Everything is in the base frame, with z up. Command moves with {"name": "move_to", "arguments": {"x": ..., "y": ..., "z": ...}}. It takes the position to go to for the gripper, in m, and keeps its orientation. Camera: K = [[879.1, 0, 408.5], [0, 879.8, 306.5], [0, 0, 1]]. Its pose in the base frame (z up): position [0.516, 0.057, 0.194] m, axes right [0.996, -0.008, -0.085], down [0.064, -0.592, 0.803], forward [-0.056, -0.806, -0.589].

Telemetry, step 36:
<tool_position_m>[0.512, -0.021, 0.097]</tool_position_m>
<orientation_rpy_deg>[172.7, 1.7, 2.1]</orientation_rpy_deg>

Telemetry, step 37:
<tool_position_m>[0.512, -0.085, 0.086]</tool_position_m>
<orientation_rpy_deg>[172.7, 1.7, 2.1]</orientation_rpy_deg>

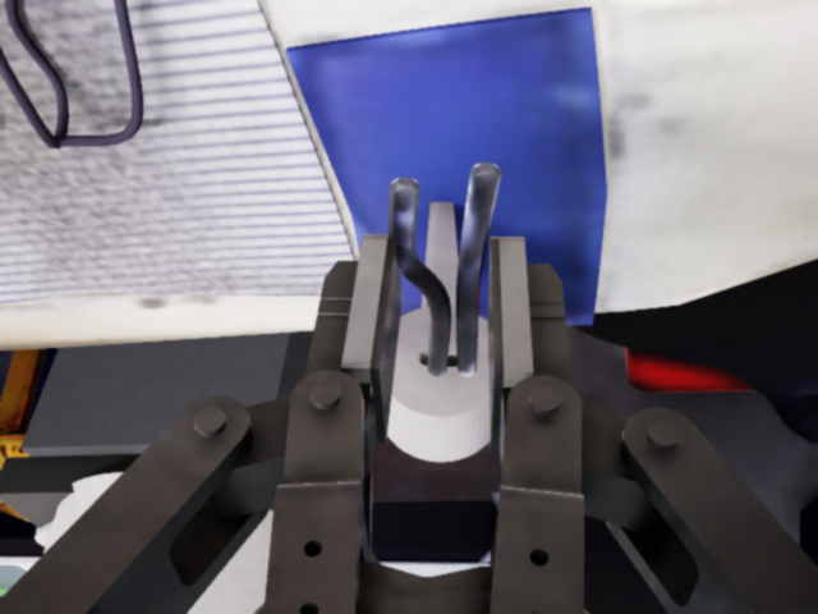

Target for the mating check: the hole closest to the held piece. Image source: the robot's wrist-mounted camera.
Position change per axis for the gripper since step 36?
[0.000, -0.064, -0.011]
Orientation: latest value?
[172.7, 1.7, 2.1]
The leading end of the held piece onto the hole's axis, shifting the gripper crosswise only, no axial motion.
{"name": "move_to", "arguments": {"x": 0.509, "y": -0.085, "z": 0.070}}
